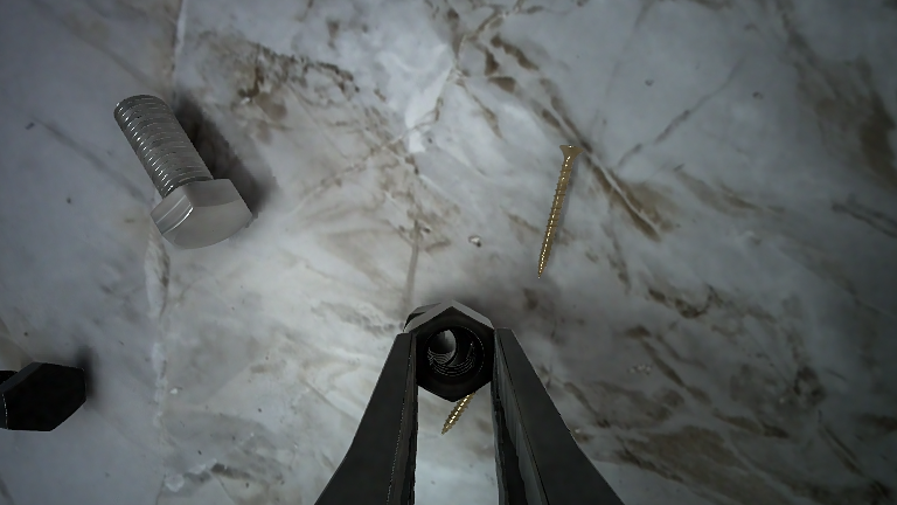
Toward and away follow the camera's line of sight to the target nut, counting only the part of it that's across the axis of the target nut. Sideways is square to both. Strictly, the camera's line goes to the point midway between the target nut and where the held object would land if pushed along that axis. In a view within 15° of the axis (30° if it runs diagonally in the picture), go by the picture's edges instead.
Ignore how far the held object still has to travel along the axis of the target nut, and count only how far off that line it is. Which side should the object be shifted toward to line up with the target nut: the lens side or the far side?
the far side
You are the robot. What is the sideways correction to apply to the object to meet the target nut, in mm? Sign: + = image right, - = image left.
-3.6 mm
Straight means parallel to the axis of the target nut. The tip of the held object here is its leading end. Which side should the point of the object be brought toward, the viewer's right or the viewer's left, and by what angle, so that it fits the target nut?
The viewer's right, 9°
